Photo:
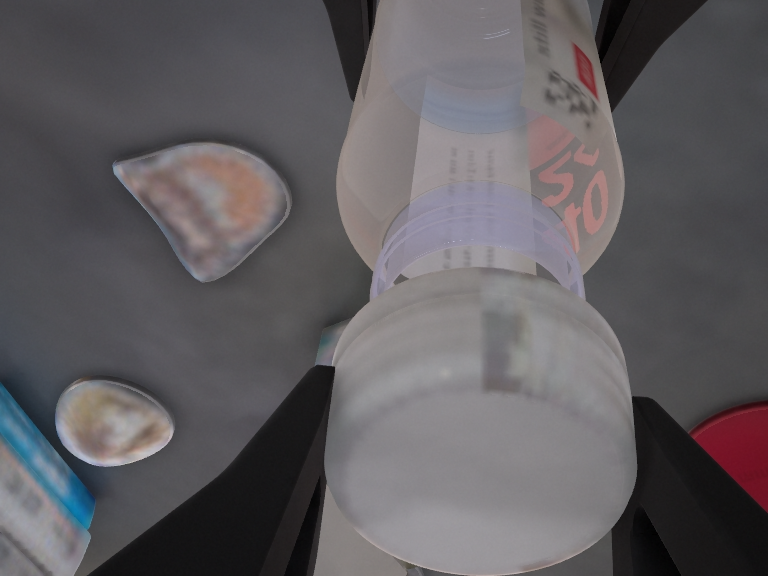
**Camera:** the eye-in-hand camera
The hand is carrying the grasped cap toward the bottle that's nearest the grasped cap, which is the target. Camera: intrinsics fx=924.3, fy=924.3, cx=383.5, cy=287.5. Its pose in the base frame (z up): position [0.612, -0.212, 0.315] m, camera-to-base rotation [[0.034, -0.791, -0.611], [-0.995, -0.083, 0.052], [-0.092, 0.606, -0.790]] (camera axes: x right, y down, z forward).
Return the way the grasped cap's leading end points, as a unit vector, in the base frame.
[0.00, 0.02, -1.00]
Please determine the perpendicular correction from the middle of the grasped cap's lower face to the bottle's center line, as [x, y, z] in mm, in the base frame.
[-7.5, -0.3, 0.0]
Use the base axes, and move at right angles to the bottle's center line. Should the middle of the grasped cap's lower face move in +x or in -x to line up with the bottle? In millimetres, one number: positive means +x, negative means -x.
-7
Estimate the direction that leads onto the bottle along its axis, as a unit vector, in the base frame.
[0.00, 0.00, -1.00]
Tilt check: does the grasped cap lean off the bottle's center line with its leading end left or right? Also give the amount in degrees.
1.2° left
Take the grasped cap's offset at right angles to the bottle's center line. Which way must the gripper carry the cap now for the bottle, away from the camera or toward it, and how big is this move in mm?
Away from the camera, 7 mm.
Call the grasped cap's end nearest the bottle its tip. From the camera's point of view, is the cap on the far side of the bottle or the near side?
The near side
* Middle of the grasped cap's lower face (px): [476, 379]
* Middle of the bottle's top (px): [475, 326]
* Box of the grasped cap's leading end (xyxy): [332, 261, 625, 477]
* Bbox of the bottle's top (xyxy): [372, 240, 581, 401]
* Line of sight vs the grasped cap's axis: 42.8°
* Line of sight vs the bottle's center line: 39.7°
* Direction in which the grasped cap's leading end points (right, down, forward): [0.07, -0.60, 0.79]
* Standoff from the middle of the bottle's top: 21 mm
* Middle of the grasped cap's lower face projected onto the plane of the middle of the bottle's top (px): [478, 290]
